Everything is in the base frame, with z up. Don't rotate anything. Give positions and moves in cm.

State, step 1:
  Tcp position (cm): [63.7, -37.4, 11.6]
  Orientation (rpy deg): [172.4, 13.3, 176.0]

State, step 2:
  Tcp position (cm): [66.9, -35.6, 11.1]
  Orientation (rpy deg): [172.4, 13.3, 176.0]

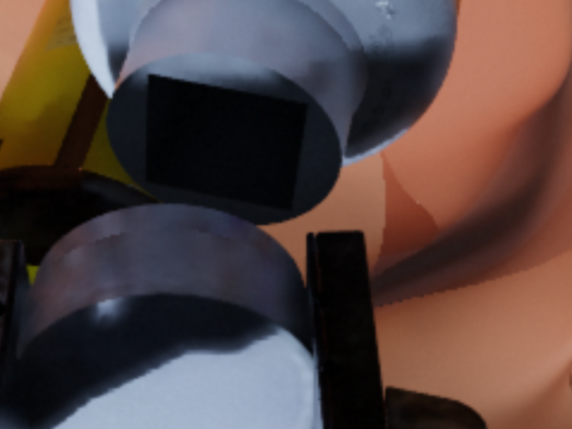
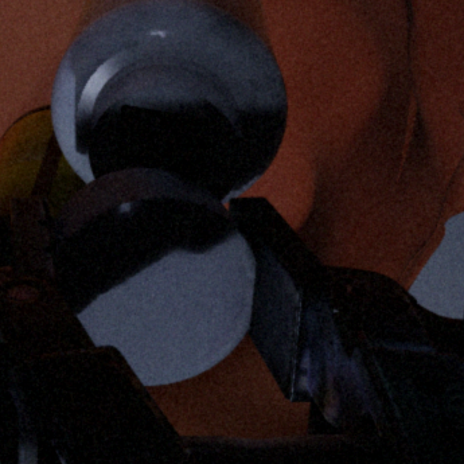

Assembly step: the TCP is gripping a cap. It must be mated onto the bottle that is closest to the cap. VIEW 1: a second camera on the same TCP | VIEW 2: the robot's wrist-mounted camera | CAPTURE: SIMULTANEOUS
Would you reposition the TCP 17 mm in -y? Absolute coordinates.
[66.9, -37.3, 11.1]
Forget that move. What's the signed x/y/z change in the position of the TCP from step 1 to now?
[3.2, 1.8, -0.5]
